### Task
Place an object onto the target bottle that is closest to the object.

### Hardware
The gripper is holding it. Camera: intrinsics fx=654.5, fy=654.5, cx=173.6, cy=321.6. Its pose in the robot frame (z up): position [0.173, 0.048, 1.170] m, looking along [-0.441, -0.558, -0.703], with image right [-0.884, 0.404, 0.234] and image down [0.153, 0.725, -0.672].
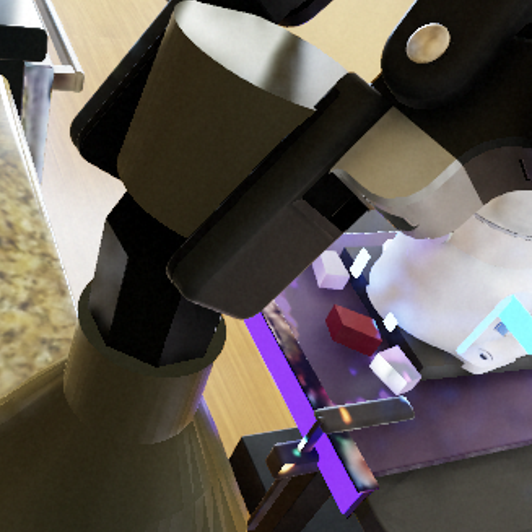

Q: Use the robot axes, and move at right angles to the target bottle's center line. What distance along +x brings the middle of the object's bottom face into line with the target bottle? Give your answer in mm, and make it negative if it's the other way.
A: 3.3
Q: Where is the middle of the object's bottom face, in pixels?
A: [204, 194]
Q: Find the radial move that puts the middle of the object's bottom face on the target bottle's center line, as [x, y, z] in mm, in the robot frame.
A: [3.3, 1.1, 0.0]
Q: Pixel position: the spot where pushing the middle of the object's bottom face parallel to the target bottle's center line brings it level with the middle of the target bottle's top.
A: [194, 224]
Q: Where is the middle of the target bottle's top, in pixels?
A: [181, 229]
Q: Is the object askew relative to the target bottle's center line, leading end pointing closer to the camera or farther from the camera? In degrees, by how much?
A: closer, 5 deg
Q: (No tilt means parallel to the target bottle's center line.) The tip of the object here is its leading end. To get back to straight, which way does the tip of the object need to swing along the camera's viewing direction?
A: Away from the camera
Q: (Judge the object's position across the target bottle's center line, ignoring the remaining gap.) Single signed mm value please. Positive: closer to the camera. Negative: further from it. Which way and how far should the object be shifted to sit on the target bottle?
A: 2.8
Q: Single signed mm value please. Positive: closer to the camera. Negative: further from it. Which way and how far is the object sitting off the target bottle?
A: -2.8
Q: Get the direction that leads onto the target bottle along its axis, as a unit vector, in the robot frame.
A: [0.00, 0.00, -1.00]
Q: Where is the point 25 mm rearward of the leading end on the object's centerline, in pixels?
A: [272, 57]
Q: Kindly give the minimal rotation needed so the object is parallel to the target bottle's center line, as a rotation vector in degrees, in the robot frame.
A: [0, 9, 0]
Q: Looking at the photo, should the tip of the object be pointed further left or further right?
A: It should be pointed further right.
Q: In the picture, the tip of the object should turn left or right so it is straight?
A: right
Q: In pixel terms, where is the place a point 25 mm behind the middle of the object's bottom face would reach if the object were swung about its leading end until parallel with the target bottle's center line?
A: [250, 54]
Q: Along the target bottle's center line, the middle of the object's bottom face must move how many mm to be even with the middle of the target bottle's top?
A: 6.6 mm
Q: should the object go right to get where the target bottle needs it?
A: no
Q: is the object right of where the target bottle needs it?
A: yes
